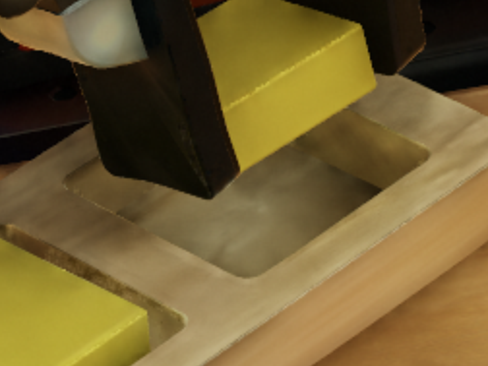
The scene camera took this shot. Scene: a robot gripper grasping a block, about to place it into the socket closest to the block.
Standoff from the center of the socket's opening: 9 mm
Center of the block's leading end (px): [240, 119]
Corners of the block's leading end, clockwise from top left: [99, 151], [264, 50], [382, 86], [214, 191]
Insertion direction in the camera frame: [0.10, 0.80, 0.60]
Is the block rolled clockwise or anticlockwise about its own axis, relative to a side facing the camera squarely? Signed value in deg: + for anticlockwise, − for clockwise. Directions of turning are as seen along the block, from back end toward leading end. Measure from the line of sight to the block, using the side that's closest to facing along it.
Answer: 34
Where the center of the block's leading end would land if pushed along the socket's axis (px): [244, 169]
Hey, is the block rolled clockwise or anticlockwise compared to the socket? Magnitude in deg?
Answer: Clockwise, 5°
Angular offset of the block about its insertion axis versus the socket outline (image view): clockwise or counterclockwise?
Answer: clockwise
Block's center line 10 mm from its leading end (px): [223, 57]
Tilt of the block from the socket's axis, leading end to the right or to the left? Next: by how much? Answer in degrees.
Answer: Right, 9°
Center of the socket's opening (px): [247, 168]
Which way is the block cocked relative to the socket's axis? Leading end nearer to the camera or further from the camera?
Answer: Nearer
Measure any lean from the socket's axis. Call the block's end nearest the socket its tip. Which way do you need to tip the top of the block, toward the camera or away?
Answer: toward
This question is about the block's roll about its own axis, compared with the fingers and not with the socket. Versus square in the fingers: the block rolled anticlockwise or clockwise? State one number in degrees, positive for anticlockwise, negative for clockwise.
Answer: -4
